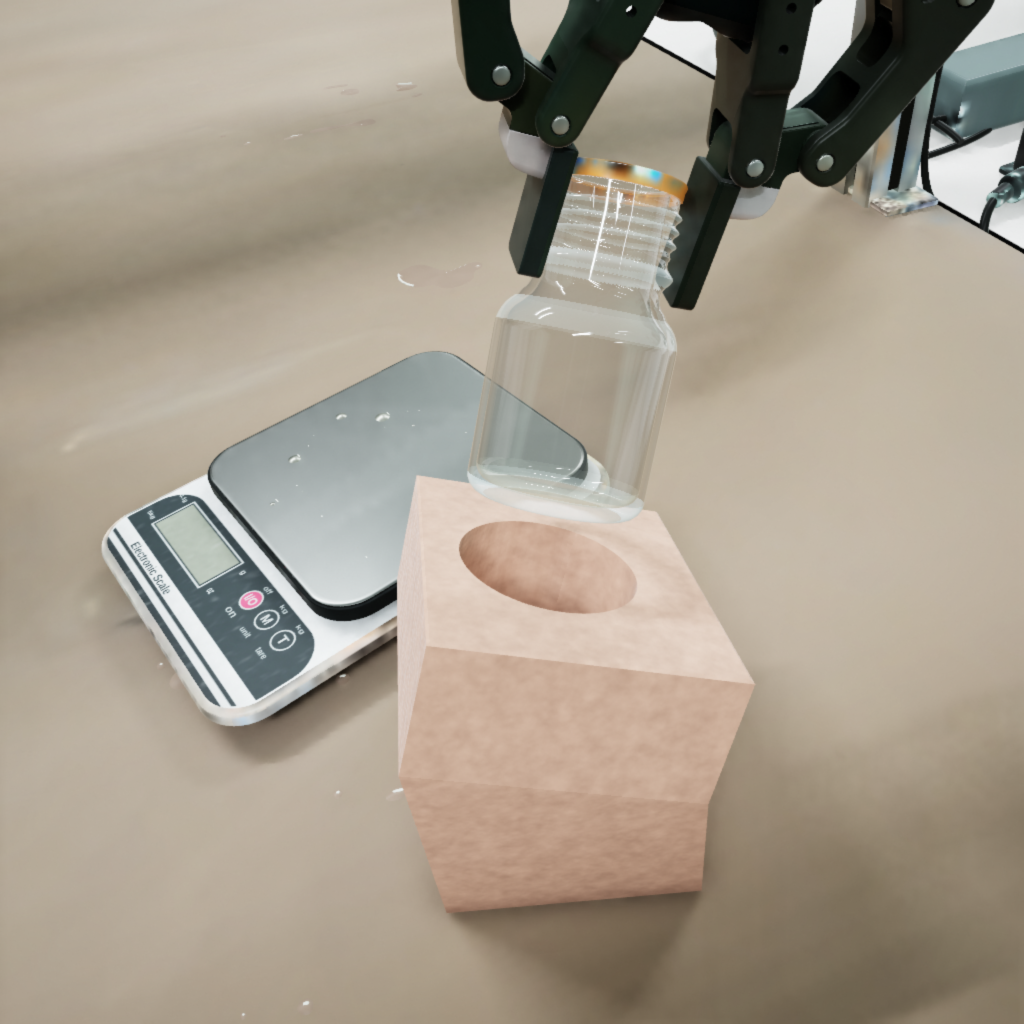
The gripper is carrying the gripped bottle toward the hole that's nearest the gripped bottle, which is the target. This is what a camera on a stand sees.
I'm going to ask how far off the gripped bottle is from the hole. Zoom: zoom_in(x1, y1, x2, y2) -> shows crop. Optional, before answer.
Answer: zoom_in(210, 110, 840, 740)
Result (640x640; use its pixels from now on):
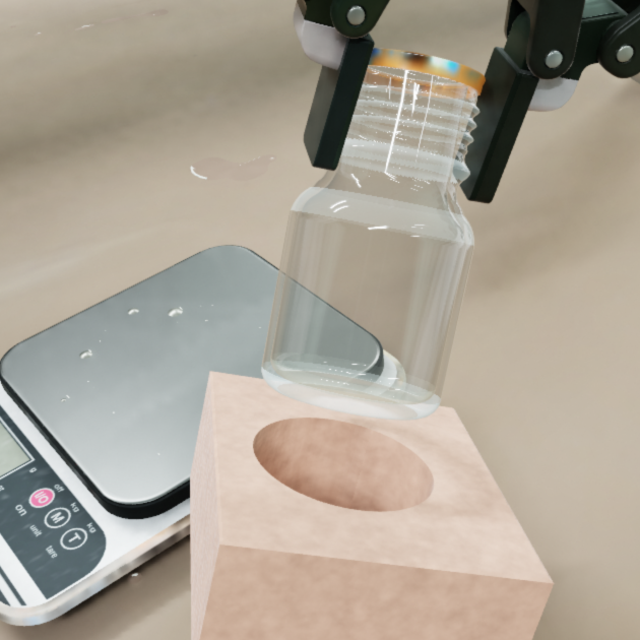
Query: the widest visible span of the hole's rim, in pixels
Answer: 185
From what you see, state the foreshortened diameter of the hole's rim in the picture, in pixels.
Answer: 83
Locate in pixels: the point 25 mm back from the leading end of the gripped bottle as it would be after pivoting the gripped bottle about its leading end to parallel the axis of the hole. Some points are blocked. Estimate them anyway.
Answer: (366, 325)
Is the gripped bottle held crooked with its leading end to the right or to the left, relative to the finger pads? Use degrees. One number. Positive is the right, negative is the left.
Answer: -1.0
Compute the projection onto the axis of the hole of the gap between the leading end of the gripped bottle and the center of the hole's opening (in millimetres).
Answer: 16.1
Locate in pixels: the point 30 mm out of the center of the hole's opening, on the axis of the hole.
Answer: (367, 372)
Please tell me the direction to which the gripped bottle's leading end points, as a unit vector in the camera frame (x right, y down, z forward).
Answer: [-0.19, 0.97, 0.18]
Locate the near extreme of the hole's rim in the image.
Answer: (333, 505)
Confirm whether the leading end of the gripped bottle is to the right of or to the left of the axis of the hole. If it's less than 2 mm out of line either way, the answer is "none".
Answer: left
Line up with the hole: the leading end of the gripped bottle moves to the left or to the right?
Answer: right
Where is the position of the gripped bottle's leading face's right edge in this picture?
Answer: (429, 417)
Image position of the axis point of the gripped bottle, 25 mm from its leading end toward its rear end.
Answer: (363, 320)
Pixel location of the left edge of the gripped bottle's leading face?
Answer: (265, 383)
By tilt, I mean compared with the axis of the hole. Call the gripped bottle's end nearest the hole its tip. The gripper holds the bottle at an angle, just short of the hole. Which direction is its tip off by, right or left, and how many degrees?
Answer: Right, 3.1 degrees
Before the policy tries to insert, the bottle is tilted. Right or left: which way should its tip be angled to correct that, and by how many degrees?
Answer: Left, 3.1 degrees
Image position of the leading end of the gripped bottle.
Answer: (347, 400)
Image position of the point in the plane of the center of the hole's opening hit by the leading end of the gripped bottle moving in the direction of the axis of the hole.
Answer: (335, 446)
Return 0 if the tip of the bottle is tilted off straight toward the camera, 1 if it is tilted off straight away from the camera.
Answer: 0
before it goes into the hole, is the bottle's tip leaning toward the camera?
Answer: yes
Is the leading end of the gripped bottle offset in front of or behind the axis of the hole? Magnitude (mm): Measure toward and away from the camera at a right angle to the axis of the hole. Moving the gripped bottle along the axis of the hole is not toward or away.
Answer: 8.3 mm behind
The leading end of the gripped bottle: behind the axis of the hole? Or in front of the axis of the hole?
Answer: behind
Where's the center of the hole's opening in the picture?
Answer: (344, 460)
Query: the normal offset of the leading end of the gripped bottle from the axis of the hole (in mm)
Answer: 9.1
